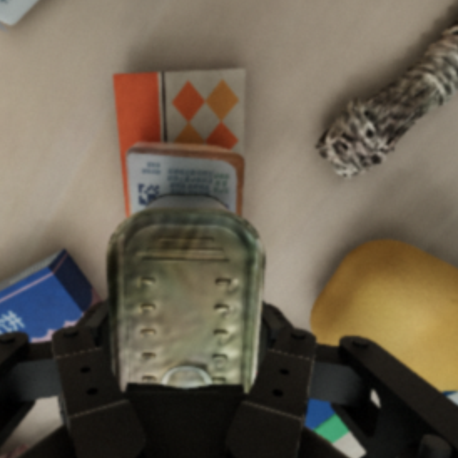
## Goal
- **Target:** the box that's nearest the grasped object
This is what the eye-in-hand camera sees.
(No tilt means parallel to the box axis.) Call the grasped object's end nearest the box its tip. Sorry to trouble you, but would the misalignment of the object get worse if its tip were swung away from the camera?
Yes

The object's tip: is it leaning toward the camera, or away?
away

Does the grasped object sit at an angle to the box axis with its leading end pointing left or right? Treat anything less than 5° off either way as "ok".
ok

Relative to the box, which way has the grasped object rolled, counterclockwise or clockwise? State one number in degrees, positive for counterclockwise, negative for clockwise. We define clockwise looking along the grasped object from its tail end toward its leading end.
-3
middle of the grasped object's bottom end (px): (185,273)
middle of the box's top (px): (184,239)
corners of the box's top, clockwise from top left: (108,73), (248,67), (239,358), (140,360)
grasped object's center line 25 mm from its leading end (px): (185,288)
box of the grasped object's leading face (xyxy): [141, 193, 230, 343]
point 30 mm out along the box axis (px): (184,254)
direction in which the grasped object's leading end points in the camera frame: [0.00, -0.27, 0.96]
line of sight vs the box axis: 20°

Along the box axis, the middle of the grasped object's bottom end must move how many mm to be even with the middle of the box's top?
Hard to tell at this size: probably 57 to 84 mm. A closer look would settle it.
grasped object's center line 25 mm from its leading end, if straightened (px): (185,293)
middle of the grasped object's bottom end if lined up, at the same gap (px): (184,274)
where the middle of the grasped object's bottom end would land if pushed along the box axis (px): (185,238)
